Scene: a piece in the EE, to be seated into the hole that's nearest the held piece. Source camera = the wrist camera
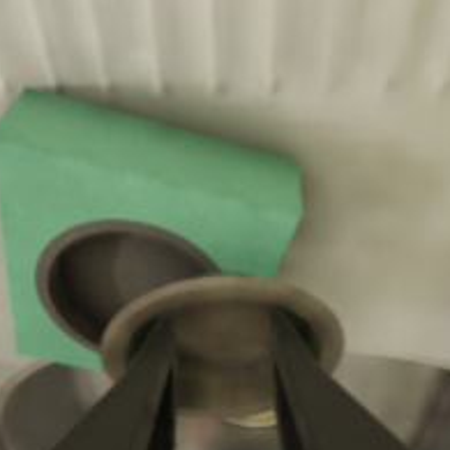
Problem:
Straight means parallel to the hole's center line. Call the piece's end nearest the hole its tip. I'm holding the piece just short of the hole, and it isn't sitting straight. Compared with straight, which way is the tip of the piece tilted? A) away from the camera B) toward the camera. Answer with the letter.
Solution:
B
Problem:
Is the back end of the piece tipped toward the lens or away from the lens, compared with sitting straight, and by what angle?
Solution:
Away from the lens, 3°
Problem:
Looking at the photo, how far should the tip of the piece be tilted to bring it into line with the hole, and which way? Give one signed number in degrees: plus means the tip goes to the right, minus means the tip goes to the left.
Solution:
8°
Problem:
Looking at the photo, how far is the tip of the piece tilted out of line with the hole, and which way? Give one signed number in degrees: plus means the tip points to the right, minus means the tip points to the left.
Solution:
-8°
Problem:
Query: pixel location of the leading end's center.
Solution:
(220, 316)
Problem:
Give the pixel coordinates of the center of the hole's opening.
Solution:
(135, 303)
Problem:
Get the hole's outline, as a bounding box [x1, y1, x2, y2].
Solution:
[47, 231, 221, 358]
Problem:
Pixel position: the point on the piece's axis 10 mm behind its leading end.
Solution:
(222, 342)
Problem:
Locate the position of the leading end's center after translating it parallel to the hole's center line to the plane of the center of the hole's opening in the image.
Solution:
(221, 308)
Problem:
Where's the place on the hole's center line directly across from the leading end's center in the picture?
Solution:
(133, 311)
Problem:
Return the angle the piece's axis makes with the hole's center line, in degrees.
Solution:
8
